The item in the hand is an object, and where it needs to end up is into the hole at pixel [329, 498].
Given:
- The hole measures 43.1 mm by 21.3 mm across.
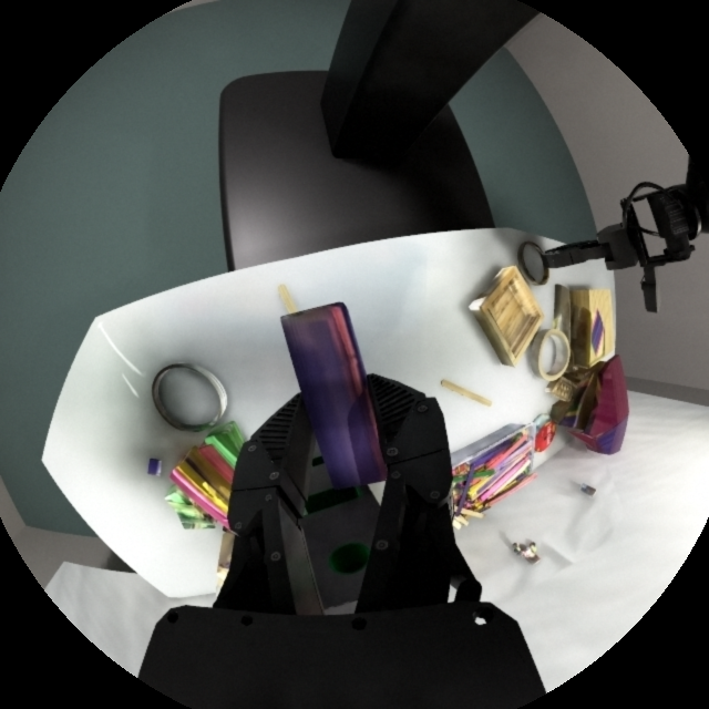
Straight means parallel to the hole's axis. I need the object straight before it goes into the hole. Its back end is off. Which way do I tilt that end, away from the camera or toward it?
Away from the camera.
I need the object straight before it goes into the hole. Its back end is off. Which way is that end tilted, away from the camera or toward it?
Toward the camera.
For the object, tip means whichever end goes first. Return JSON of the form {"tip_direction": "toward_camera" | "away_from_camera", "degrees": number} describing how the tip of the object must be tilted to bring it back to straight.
{"tip_direction": "toward_camera", "degrees": 5}
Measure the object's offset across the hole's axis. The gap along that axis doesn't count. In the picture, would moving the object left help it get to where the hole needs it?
Yes
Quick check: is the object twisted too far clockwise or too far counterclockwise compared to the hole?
clockwise
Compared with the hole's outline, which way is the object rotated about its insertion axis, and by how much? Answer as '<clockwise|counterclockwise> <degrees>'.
clockwise 16
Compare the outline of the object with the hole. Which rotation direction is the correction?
Counterclockwise
